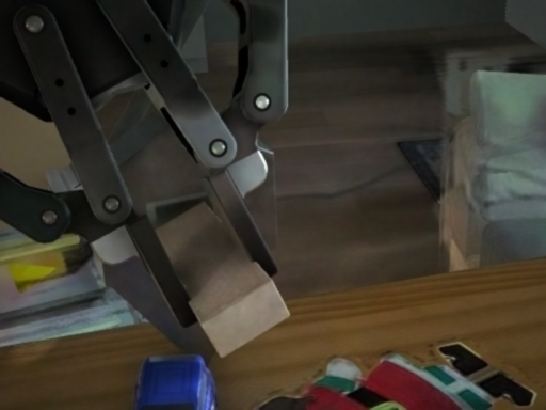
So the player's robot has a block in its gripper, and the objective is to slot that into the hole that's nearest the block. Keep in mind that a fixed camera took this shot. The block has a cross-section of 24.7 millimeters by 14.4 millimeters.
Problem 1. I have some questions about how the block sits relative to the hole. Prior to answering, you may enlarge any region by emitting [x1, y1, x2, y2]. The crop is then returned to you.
[130, 170, 340, 380]
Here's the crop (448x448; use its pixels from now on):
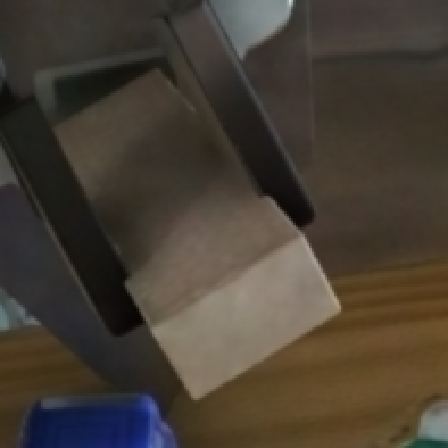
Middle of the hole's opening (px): (129, 105)
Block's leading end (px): (113, 133)
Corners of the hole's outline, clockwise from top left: (52, 78), (197, 49), (203, 131), (61, 162)
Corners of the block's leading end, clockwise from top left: (34, 136), (156, 65), (191, 130), (71, 200)
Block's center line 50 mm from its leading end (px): (195, 246)
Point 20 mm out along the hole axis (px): (164, 151)
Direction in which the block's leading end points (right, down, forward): [-0.34, -0.32, 0.88]
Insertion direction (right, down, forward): [-0.38, -0.38, 0.84]
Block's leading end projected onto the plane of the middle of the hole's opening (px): (99, 114)
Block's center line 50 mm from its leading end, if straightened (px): (208, 267)
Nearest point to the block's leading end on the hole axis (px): (144, 124)
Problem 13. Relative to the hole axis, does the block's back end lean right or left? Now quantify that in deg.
Left, 2°
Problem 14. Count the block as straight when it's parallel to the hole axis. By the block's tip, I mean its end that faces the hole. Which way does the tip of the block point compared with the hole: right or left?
Right
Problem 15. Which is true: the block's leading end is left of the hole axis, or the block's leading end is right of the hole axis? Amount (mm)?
Left, 5.6 mm
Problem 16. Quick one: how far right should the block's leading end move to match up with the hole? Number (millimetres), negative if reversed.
5.6
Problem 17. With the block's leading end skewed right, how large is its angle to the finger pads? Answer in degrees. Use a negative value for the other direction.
0
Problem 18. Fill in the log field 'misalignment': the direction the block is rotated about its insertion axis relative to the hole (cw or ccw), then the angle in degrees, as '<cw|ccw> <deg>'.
ccw 21
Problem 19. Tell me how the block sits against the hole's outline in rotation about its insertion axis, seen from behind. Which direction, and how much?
Counterclockwise, 21 degrees
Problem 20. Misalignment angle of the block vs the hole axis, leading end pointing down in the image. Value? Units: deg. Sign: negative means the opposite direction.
4
